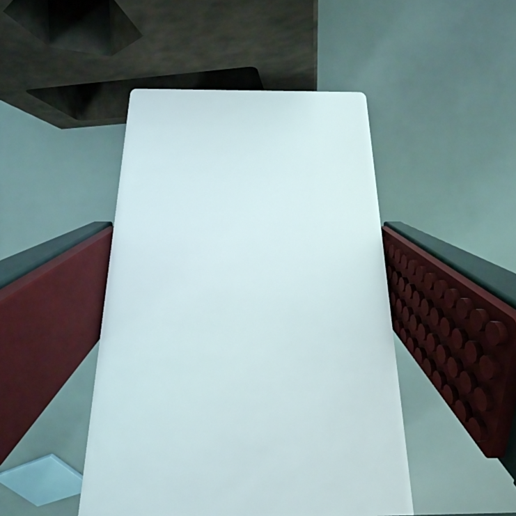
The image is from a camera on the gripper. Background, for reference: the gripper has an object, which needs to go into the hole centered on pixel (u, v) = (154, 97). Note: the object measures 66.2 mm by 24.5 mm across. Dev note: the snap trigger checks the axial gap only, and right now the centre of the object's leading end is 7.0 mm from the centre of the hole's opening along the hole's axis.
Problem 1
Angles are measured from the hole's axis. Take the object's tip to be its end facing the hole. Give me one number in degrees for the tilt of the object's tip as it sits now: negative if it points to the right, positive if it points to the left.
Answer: -4°
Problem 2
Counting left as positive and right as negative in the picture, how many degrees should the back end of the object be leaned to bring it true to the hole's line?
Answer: -4°
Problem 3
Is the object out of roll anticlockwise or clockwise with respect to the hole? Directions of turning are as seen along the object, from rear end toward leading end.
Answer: clockwise
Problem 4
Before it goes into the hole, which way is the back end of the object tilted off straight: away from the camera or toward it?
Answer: The back end is tilted 17° toward the camera.
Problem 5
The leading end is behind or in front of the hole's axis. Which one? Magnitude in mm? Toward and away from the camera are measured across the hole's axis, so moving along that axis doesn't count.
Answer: in front, 5 mm
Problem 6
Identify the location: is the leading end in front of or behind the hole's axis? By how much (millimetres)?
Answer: in front, 5 mm
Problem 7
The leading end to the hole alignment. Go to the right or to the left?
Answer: left
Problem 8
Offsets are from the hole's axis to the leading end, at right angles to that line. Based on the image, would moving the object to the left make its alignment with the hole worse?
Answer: No
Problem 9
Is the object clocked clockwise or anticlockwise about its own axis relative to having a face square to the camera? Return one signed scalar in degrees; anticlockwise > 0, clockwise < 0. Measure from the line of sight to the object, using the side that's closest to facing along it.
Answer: 1
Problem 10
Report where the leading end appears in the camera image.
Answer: (249, 115)
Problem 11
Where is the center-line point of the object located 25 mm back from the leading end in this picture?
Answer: (249, 188)
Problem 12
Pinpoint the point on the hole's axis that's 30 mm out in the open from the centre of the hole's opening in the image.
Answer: (158, 194)
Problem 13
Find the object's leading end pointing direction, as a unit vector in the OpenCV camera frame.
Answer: [-0.01, -0.95, 0.31]
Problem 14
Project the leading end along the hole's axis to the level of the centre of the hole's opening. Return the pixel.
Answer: (248, 93)
